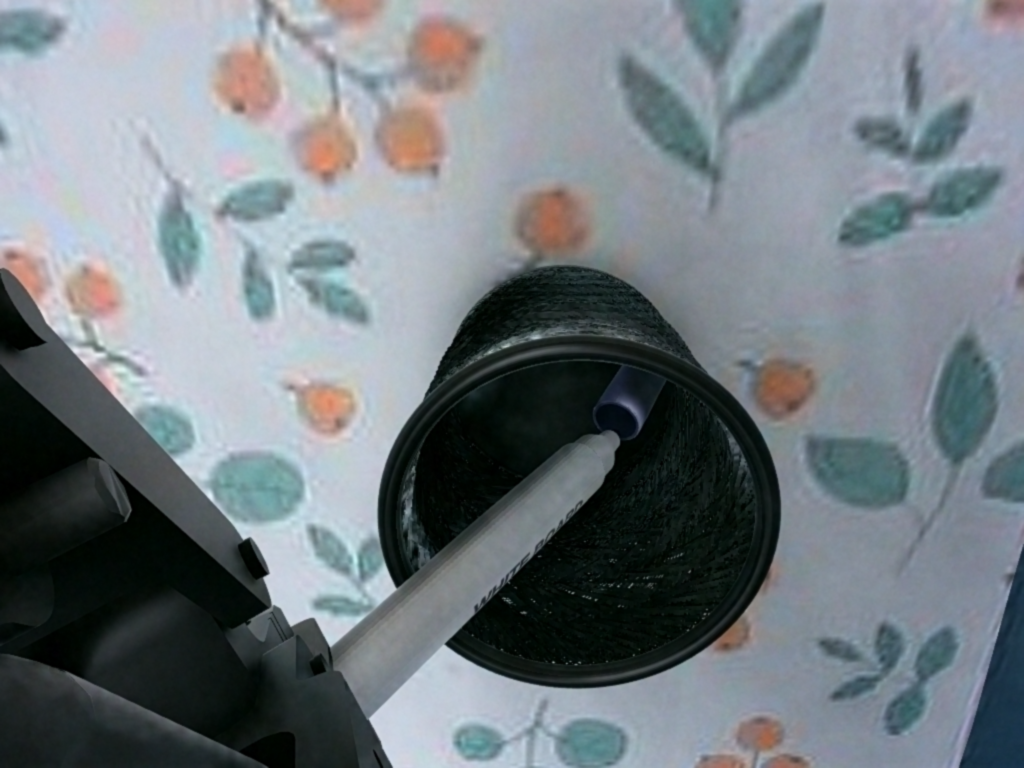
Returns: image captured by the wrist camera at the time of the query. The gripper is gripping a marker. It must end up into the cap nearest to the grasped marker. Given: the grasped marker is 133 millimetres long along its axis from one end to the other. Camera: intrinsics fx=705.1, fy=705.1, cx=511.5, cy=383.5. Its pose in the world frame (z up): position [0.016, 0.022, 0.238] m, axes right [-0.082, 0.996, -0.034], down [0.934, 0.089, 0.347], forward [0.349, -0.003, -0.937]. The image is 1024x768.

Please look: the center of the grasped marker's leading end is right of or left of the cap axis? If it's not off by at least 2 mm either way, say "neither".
right
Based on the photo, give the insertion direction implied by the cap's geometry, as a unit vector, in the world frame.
[-0.34, 0.41, -0.85]
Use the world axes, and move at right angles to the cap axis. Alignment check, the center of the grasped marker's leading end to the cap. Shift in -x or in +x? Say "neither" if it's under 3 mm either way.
neither
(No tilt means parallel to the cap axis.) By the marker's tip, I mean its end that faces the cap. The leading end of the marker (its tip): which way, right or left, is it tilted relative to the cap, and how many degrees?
Right, 10°
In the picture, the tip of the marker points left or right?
right
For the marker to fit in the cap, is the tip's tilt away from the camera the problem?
Yes
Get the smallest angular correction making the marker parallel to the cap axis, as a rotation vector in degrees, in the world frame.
[-4, 13, 8]
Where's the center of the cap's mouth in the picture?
(615, 421)
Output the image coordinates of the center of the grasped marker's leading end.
(618, 432)
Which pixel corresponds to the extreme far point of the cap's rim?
(608, 434)
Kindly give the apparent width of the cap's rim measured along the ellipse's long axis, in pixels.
44
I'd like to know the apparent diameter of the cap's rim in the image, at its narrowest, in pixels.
30
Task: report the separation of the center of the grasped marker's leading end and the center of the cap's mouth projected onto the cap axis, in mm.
3.0
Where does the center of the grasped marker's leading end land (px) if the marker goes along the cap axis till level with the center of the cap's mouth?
(621, 426)
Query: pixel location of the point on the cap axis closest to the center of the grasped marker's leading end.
(612, 427)
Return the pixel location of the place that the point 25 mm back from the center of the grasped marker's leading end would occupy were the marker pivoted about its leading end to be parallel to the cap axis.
(587, 486)
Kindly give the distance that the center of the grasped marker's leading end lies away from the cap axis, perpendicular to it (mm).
2.5
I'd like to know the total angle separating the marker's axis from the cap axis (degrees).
16
